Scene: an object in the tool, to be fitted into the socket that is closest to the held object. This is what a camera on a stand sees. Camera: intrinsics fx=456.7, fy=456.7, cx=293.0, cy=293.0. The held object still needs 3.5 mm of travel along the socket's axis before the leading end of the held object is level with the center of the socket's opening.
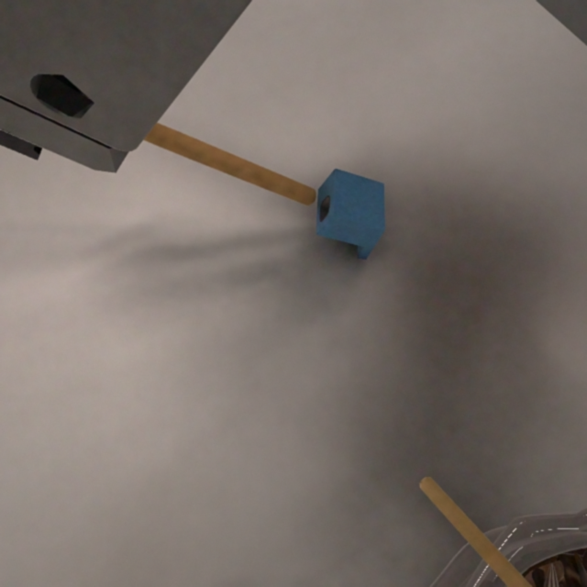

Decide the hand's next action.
Tilt the object's rear end 5.7° toward the bottom of the picture and 7.1° away from the viewer, pivoting on its leading end. Shift the object 2.9 mm toward the bottom of the picture and 8.7 mm toward the viewer. Then guide it straight in.
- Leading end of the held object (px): [312, 198]
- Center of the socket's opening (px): [324, 208]
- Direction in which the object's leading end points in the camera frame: [0.85, 0.25, 0.46]
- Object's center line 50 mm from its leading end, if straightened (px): [200, 166]
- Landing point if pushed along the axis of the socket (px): [319, 200]
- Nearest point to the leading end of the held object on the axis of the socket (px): [317, 206]
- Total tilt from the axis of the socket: 9.1°
